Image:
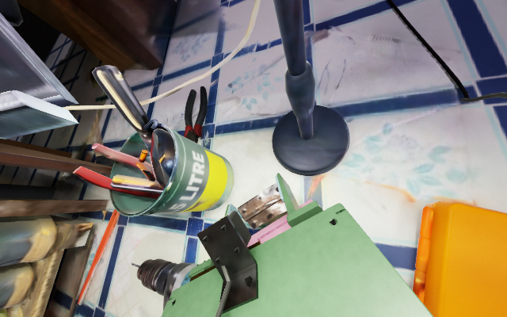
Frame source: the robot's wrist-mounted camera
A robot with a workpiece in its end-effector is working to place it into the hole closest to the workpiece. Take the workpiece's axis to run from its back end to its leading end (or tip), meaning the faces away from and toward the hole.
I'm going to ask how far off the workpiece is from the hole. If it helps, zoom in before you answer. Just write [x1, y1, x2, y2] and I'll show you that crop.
[220, 170, 320, 270]
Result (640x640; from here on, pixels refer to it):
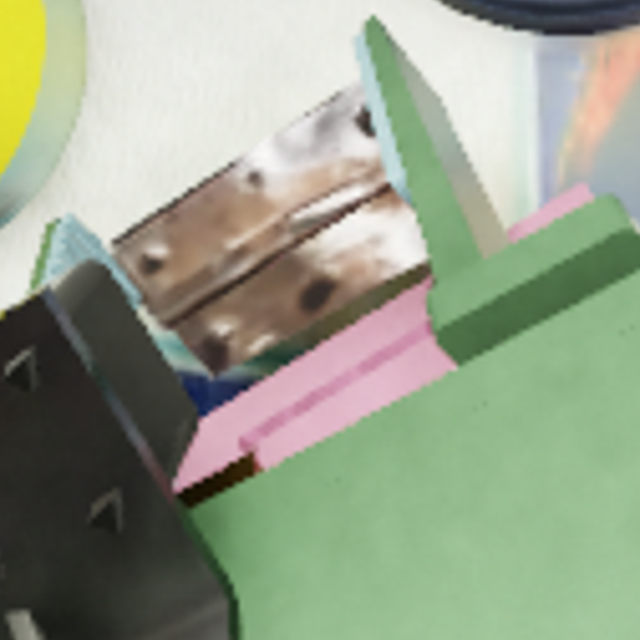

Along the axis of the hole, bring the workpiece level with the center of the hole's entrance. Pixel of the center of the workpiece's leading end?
(375, 336)

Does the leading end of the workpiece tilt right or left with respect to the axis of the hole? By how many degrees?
1° left

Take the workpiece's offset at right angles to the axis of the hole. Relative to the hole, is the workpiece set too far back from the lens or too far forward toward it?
Too far back from the lens, 7.7 mm.

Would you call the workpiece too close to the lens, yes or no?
No

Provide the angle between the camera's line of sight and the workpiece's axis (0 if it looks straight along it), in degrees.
63

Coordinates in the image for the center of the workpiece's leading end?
(349, 303)

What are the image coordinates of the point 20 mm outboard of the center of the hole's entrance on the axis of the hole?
(331, 279)

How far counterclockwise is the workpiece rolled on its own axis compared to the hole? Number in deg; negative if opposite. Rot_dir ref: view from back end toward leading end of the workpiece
-4

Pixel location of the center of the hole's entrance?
(388, 352)

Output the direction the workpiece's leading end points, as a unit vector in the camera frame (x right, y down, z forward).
[0.58, 0.81, 0.09]

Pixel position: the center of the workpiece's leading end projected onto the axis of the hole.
(361, 317)
